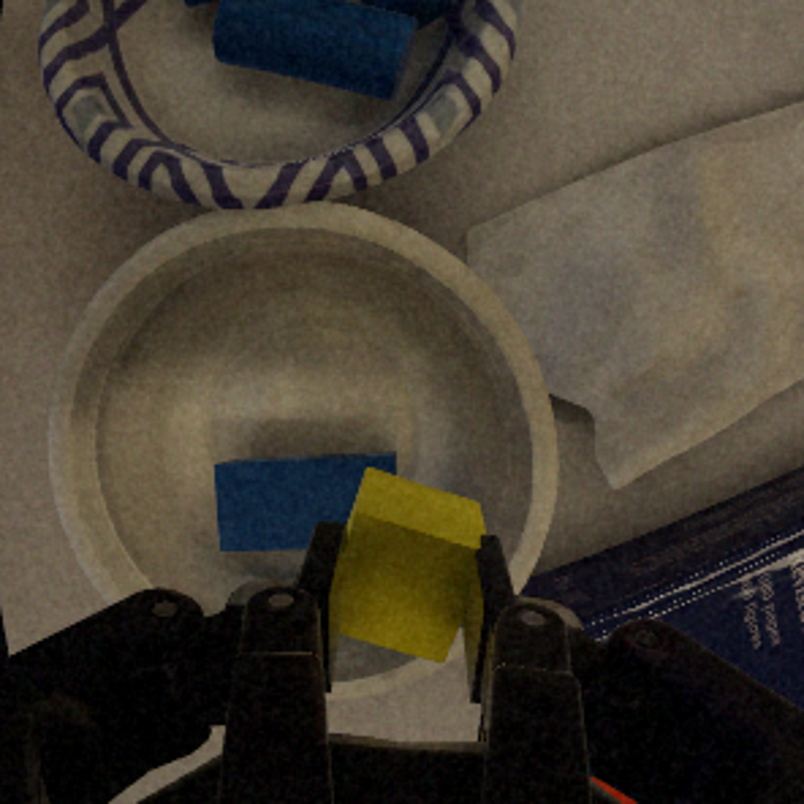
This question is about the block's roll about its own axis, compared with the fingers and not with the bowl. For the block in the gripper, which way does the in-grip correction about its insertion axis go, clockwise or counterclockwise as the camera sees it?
counterclockwise
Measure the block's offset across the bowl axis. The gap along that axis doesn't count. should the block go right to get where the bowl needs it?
no
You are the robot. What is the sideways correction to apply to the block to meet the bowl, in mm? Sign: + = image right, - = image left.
-34.4 mm
